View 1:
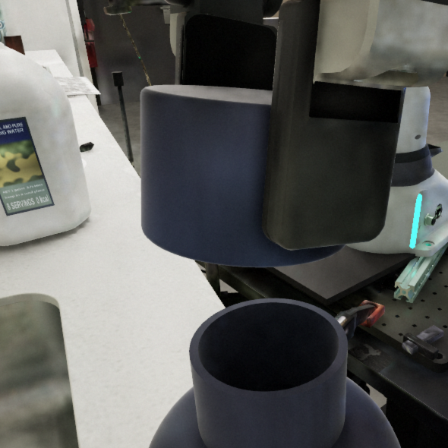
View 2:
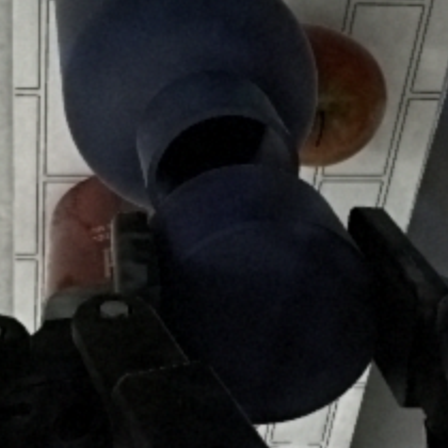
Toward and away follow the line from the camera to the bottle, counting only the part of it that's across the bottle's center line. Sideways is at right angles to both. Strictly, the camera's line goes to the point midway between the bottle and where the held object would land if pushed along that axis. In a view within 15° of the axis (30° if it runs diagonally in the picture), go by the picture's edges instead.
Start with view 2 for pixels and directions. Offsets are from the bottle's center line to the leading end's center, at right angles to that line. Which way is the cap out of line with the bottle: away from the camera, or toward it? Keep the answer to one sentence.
It is out of line away from the camera.
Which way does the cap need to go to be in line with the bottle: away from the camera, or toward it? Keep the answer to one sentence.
It needs to go toward the camera.
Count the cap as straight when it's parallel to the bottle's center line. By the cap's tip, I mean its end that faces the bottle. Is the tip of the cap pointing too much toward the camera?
No
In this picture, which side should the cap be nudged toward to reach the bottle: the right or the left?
It should be nudged toward the right.
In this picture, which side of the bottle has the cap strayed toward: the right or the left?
It has strayed toward the left.
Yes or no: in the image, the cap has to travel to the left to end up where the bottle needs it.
No
